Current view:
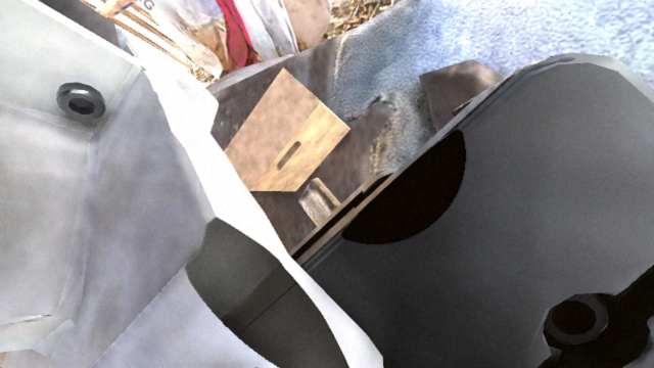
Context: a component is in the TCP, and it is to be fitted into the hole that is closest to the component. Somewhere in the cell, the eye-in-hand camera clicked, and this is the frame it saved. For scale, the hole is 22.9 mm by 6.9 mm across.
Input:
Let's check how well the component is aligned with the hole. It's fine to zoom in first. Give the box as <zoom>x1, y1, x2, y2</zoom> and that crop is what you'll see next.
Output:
<zoom>220, 100, 360, 240</zoom>
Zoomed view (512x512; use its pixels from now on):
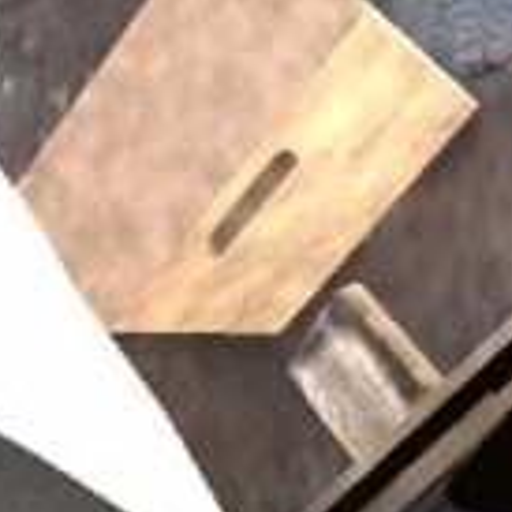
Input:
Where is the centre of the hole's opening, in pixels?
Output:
[247, 205]
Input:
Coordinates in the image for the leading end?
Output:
[320, 329]
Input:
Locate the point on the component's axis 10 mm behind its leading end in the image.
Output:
[358, 375]
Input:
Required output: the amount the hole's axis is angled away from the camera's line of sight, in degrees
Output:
59.6
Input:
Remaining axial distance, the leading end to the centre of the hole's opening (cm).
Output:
2.1 cm
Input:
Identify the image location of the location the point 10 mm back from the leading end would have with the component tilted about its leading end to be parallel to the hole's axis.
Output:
[359, 374]
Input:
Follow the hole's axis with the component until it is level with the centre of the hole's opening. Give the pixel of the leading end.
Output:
[243, 241]
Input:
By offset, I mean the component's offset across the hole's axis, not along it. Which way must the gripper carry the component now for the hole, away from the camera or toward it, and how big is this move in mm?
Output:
Toward the camera, 8 mm.
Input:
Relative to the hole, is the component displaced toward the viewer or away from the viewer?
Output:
Away from the viewer
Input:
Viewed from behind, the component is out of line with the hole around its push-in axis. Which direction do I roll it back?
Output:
Clockwise
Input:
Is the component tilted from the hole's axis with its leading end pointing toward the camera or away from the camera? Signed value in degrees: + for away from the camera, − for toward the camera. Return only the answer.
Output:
0.6
